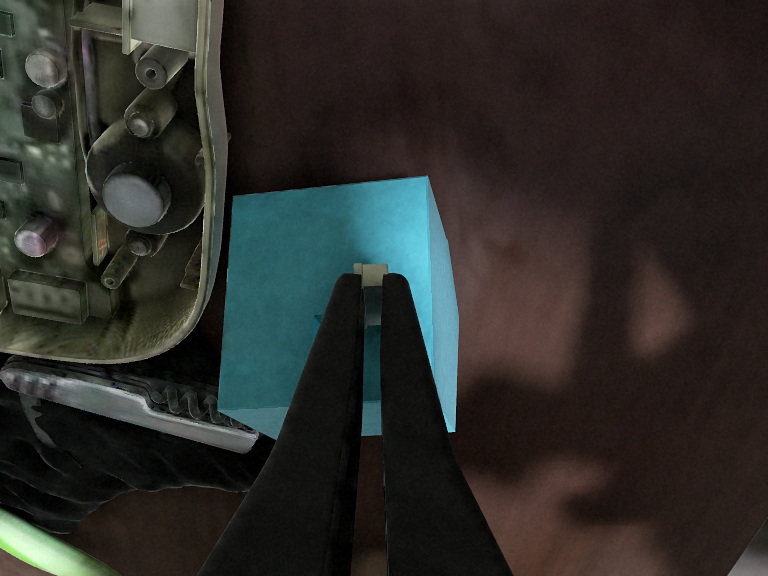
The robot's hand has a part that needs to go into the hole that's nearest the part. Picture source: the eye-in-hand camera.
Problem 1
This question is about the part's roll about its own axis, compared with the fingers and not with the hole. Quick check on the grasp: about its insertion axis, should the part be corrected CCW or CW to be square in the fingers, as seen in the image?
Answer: CW

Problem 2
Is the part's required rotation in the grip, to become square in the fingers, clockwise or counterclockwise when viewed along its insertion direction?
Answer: Clockwise

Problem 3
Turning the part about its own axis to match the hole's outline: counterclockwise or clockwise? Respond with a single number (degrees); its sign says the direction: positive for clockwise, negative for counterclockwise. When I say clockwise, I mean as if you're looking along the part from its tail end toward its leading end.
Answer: 2.6

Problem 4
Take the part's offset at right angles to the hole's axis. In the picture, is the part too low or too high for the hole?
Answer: It's too low in the picture.

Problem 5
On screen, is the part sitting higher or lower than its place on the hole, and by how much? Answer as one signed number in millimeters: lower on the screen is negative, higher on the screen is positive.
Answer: -1.3 mm
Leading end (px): [373, 316]
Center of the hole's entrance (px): [338, 336]
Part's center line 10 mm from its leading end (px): [372, 294]
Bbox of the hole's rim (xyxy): [312, 313, 364, 360]
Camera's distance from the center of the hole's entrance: 14.0 cm
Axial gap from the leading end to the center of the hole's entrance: 0.0135 m
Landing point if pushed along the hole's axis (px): [389, 340]
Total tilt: 11.1 deg
